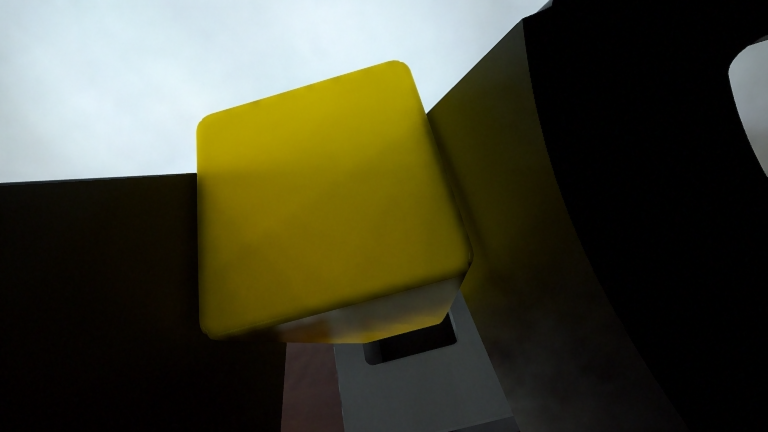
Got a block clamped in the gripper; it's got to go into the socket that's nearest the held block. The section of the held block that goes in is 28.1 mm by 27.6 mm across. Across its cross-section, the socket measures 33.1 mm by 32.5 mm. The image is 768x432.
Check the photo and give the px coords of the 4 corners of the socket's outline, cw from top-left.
(350, 275), (432, 252), (460, 342), (366, 367)
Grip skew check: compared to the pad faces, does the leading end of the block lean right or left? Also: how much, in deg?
0°
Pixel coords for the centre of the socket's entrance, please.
(401, 306)
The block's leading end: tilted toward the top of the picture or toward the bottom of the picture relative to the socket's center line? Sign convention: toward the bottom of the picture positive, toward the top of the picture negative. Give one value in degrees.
-8
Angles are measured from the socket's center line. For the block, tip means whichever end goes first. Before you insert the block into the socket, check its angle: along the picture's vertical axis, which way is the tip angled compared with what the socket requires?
Up
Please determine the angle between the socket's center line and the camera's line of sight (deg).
16°
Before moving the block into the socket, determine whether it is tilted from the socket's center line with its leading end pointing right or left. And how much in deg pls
left, 4°
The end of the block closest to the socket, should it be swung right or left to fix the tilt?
It should be swung right.
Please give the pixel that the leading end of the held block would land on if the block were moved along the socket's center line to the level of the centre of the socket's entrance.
(398, 301)
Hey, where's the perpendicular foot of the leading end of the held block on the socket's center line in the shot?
(394, 295)
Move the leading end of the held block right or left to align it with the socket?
right
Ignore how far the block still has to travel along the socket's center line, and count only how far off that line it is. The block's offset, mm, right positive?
-1.0 mm
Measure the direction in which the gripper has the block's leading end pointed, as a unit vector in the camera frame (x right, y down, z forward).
[0.12, 0.35, 0.93]
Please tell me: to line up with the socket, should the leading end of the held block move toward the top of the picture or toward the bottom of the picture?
down
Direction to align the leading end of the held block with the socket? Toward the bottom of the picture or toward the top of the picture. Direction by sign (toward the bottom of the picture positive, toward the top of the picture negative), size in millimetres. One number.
1.9
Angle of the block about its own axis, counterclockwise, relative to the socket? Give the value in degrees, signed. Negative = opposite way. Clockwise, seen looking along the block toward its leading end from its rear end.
0
